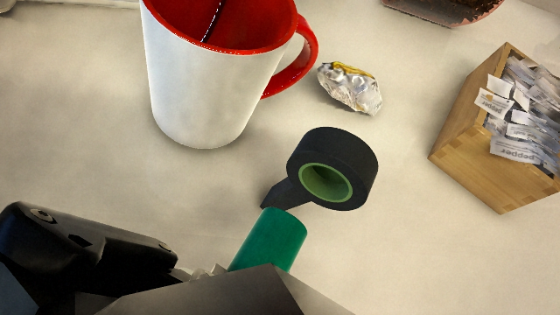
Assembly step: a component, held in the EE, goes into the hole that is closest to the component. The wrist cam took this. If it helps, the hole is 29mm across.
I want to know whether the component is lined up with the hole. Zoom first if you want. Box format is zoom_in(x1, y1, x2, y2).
zoom_in(230, 110, 390, 270)
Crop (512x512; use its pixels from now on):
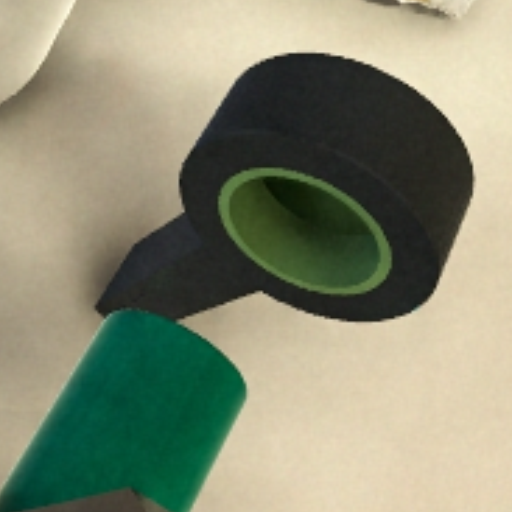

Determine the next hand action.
Tilt the component's rear end 3° toward the viewer, pivoting on its leading end. Shift the component 9.3 mm to the right and 11.4 mm toward the viewer. Then slide it straight in.

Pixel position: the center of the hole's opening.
[302, 234]

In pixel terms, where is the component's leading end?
[176, 357]

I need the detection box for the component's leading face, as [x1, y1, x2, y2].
[105, 306, 249, 405]

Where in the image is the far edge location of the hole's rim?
[280, 271]

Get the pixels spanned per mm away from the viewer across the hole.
3.2

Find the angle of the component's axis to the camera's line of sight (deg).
68

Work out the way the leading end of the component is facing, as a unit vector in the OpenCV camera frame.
[0.47, -0.72, 0.52]

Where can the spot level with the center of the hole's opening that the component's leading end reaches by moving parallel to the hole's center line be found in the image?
[241, 240]

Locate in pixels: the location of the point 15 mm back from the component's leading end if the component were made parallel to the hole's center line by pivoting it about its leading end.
[136, 428]

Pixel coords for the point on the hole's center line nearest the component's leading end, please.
[238, 357]
